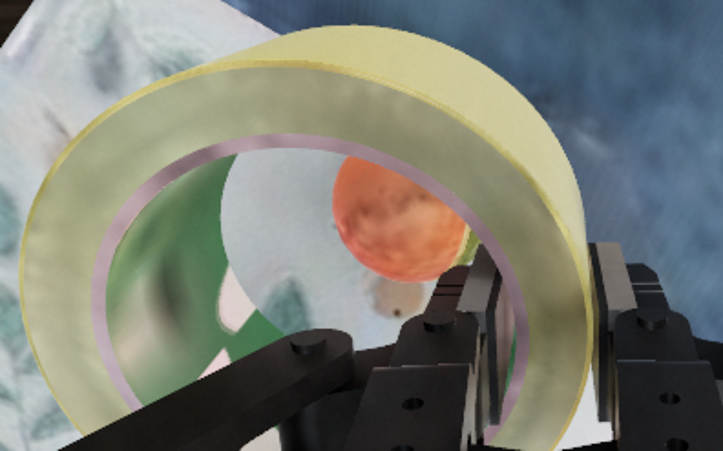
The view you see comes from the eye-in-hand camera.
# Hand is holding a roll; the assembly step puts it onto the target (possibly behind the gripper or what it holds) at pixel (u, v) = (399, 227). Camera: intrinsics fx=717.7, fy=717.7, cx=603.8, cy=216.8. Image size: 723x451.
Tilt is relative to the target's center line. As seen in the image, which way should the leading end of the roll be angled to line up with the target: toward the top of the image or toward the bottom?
bottom

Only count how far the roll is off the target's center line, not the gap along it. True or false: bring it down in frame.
True

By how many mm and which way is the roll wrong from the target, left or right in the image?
1.1 mm left
